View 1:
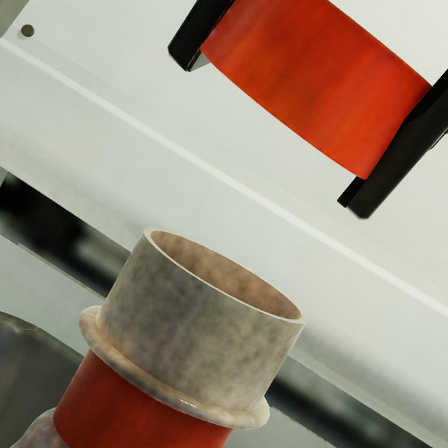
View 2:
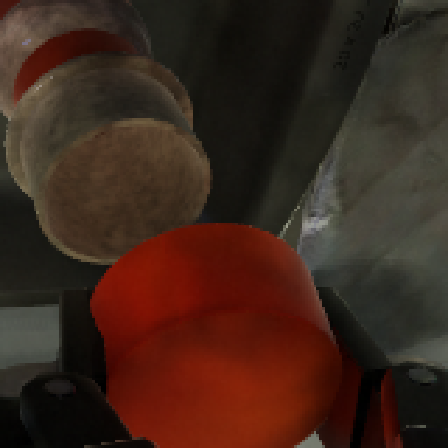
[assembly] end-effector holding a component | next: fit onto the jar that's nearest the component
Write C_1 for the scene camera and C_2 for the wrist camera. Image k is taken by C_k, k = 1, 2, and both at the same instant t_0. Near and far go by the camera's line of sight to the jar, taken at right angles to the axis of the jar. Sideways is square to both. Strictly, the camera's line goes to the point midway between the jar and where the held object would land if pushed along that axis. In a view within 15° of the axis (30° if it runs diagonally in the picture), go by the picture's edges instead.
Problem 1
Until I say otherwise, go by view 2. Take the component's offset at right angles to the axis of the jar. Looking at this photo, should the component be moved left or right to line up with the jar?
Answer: It should be moved left.
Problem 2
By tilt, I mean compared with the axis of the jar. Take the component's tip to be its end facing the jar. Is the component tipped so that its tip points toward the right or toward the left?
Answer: Its tip points toward the right.
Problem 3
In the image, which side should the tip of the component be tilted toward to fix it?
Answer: Left
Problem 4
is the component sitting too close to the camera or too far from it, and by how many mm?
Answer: too far from the camera, 4.8 mm
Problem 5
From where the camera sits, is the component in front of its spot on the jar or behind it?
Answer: behind
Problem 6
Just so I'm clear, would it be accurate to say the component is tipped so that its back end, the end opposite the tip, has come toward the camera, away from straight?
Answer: Yes
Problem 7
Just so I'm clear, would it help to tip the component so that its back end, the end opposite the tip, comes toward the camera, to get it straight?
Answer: No
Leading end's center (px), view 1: (284, 114)
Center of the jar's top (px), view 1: (226, 273)
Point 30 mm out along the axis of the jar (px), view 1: (297, 145)
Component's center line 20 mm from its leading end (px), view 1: (345, 35)
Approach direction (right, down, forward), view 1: [-0.48, 0.86, 0.16]
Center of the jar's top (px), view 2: (126, 196)
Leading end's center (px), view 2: (201, 313)
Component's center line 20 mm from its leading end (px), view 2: (220, 393)
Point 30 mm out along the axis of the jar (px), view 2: (168, 292)
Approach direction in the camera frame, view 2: [-0.21, -0.65, 0.73]
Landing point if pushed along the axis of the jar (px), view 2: (150, 203)
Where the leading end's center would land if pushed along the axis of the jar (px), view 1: (206, 257)
